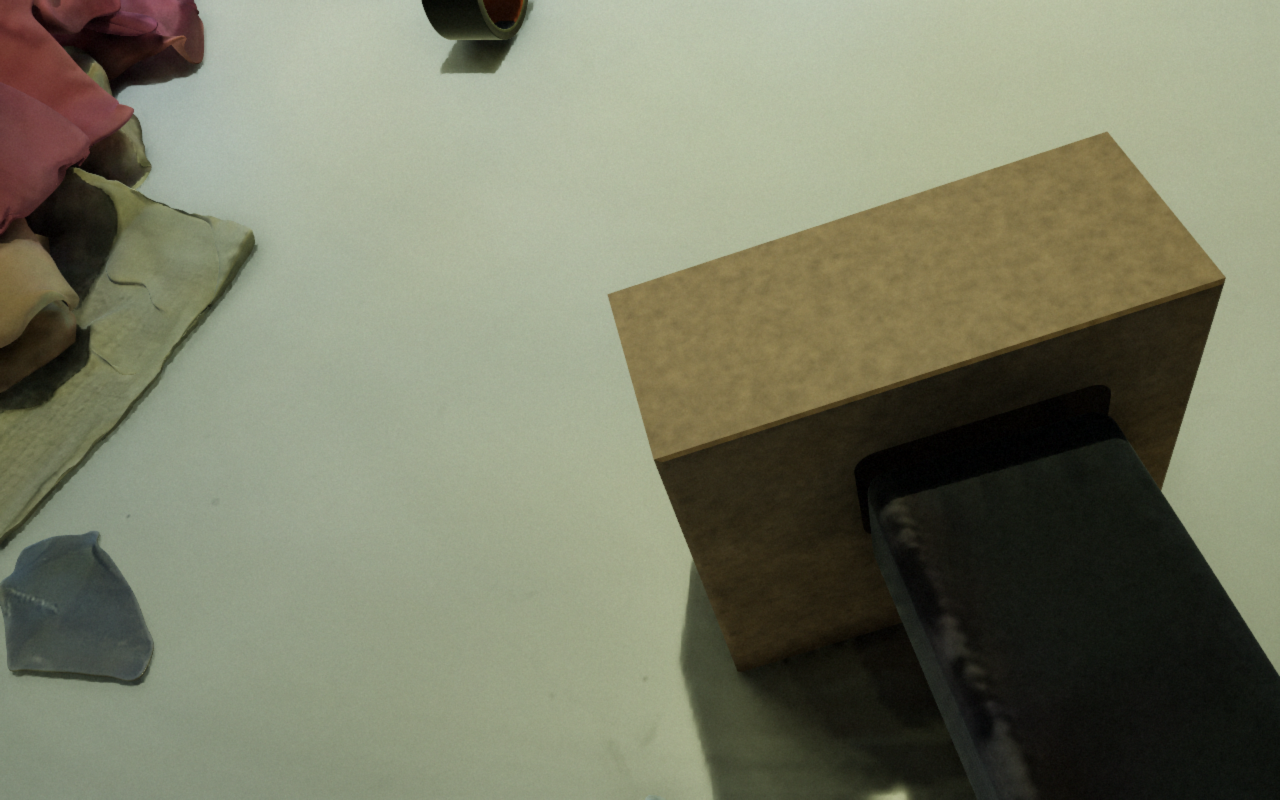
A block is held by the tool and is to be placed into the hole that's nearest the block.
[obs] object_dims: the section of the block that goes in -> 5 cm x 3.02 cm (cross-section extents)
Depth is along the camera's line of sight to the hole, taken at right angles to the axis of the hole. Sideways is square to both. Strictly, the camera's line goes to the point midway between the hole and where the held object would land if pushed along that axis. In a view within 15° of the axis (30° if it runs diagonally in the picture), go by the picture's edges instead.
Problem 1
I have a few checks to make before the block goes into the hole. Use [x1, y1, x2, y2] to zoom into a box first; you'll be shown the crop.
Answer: [570, 90, 1280, 800]
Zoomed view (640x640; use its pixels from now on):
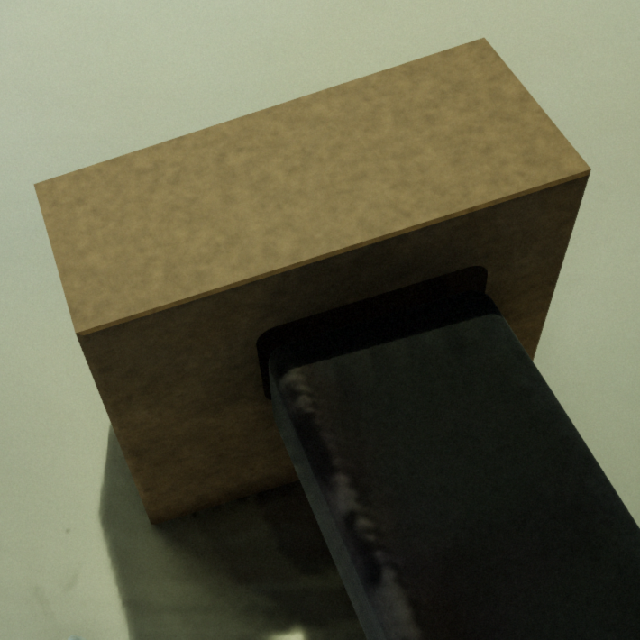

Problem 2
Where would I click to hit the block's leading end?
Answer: [369, 345]

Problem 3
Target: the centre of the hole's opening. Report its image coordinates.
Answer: [371, 336]

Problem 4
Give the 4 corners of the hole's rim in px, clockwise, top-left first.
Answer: [255, 332], [493, 257], [476, 339], [264, 405]

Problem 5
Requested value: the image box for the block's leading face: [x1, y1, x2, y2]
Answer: [266, 278, 479, 406]

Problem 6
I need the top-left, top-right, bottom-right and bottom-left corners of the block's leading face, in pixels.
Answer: [266, 344], [479, 278], [462, 347], [270, 406]

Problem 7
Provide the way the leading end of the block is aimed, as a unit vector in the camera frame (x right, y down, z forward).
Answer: [-0.22, -0.76, 0.62]

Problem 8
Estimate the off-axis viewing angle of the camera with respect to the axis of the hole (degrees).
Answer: 61°

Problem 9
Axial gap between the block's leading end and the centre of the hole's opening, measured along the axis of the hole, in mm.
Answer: 0.1 mm

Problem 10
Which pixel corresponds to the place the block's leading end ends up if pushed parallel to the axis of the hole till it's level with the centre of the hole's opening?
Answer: [369, 345]

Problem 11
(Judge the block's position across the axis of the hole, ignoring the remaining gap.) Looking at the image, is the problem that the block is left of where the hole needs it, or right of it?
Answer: It's left of it.

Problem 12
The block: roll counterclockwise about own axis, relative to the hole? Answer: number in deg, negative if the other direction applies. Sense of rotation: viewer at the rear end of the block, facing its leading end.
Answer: -1

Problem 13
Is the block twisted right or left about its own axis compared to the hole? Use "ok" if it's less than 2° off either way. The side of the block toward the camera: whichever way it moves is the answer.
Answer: ok

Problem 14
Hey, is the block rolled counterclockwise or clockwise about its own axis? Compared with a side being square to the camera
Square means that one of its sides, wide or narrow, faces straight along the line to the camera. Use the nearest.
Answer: clockwise

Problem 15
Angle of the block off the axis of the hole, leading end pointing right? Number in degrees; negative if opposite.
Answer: 0

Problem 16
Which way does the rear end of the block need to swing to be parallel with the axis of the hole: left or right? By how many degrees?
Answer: 0°

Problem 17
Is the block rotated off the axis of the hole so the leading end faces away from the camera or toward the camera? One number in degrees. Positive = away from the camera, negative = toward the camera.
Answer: -1

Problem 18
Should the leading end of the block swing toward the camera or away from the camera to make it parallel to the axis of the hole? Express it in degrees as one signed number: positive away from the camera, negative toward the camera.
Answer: 1

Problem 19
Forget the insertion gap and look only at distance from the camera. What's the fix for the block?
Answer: Move it toward the camera.

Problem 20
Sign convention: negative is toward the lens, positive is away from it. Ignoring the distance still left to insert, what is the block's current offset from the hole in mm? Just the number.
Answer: 3.4
